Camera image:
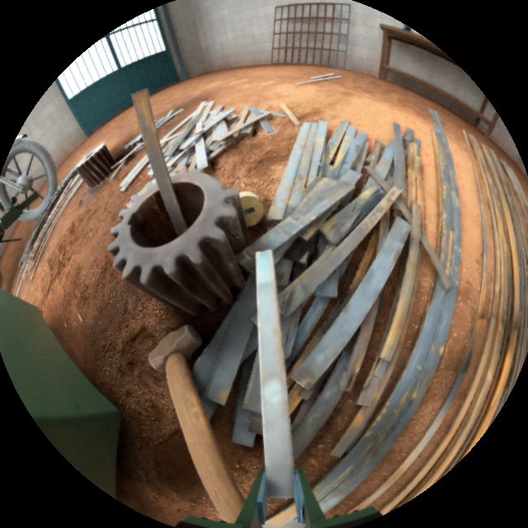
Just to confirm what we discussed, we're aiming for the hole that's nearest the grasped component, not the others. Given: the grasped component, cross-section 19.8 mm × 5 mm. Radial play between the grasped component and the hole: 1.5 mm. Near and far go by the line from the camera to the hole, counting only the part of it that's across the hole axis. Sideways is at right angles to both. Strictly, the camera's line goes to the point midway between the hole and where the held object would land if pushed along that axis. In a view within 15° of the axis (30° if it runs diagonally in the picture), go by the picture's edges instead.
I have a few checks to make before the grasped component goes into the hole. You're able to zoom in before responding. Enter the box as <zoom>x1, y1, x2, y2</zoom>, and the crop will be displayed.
<zoom>200, 180, 340, 320</zoom>
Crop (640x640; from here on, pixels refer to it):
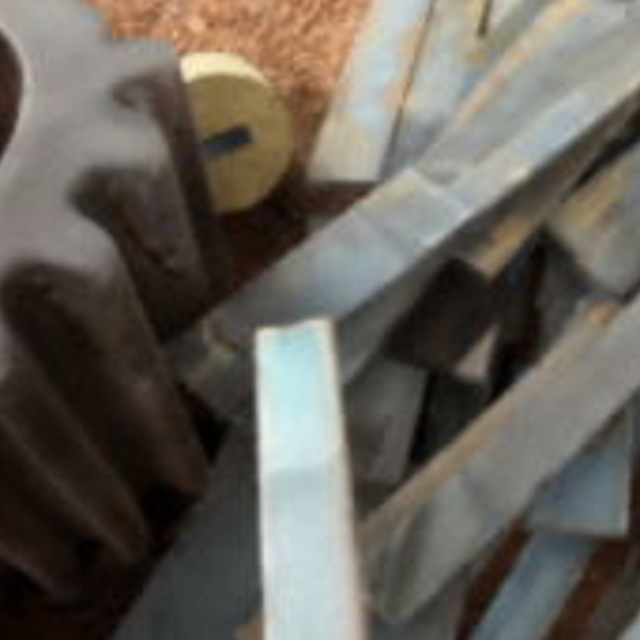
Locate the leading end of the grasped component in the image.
(294, 331)
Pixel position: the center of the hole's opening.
(219, 144)
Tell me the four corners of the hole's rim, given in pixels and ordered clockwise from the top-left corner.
(188, 147), (244, 124), (251, 142), (195, 165)
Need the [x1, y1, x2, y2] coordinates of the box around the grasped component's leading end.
[254, 316, 334, 344]
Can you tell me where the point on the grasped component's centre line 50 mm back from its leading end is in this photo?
(306, 492)
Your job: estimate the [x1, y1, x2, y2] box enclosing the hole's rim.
[188, 124, 251, 165]
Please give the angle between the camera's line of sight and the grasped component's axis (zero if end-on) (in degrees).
44°
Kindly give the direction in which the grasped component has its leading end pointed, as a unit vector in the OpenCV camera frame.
[-0.05, -0.74, 0.67]
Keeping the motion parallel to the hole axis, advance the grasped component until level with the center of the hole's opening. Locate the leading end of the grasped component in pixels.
(219, 159)
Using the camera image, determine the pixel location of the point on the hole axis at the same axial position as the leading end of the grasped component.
(295, 311)
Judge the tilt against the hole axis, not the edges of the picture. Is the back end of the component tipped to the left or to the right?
left
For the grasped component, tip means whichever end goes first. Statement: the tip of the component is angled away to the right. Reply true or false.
true
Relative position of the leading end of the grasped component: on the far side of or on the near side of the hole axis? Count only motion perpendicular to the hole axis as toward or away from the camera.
Far side
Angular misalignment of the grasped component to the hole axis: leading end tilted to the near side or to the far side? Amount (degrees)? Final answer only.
Near side, 9°
